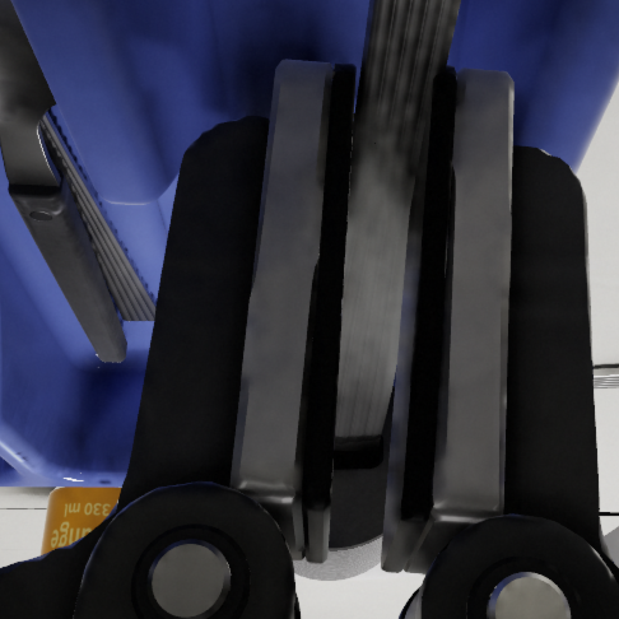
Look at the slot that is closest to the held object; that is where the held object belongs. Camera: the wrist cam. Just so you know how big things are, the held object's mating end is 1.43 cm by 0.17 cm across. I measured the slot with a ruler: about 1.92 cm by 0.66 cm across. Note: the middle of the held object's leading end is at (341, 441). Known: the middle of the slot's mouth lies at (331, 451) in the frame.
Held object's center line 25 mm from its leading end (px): (349, 390)
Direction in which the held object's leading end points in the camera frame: [-0.06, 0.44, 0.90]
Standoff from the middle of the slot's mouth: 1.2 mm
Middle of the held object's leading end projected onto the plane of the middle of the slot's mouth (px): (341, 443)

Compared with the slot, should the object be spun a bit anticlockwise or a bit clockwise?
clockwise

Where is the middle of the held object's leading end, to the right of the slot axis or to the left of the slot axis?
Right

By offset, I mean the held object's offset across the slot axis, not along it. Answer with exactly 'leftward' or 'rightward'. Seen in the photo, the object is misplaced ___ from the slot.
rightward

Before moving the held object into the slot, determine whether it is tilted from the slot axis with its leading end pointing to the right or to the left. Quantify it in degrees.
Left, 1°

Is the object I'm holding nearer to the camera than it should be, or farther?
It's farther than it should be.

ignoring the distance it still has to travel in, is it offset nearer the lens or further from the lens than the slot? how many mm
further from the lens, 1.8 mm

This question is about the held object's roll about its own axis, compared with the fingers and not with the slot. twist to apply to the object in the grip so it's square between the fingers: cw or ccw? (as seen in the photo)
cw

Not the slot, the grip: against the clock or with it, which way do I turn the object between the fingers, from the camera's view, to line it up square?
with

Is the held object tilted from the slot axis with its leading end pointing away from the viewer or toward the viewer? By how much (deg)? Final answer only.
Toward, 1°
